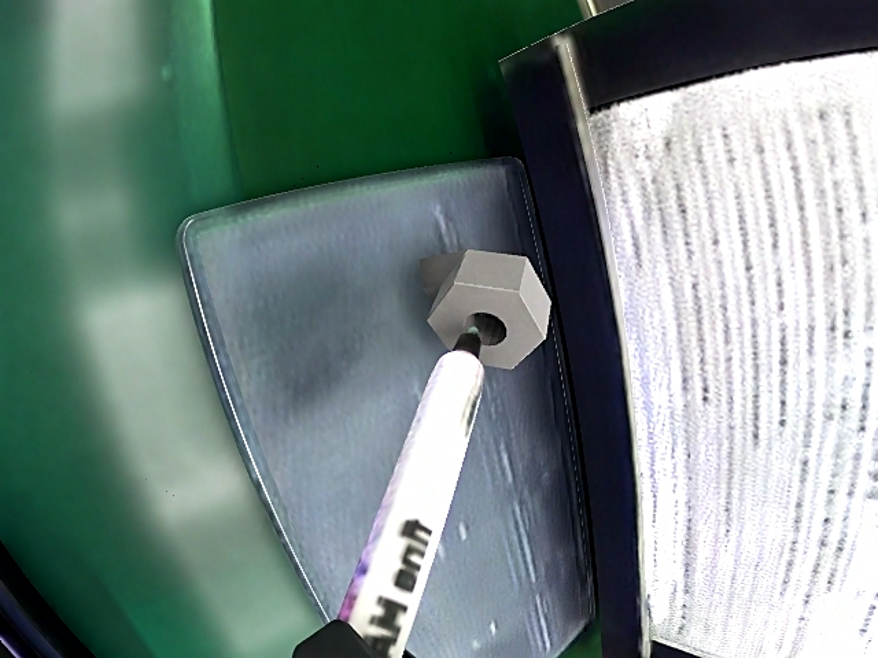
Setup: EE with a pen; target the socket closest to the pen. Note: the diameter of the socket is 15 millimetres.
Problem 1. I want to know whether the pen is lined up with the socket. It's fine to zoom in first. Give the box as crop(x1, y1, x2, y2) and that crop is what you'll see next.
crop(410, 270, 550, 410)
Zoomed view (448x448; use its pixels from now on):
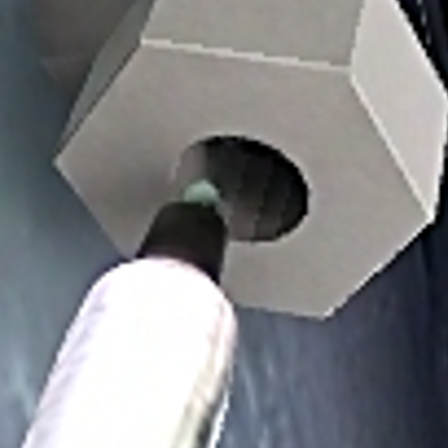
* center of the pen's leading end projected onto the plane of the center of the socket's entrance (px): [204, 186]
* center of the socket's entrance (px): [238, 191]
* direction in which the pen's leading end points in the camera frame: [0.27, -0.67, 0.70]
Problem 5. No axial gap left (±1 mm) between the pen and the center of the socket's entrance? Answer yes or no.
yes
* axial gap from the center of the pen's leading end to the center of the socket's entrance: 0 mm
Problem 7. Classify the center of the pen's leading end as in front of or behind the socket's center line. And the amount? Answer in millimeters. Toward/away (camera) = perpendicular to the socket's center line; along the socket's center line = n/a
behind, 1 mm
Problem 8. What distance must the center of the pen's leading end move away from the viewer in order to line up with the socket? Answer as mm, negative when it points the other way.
-1
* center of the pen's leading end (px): [204, 186]
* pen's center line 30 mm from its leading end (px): [134, 403]
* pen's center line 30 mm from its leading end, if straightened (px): [132, 403]
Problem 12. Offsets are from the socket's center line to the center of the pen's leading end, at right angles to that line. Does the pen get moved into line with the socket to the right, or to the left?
right
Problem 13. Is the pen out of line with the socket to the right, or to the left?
left
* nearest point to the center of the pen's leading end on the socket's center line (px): [238, 192]
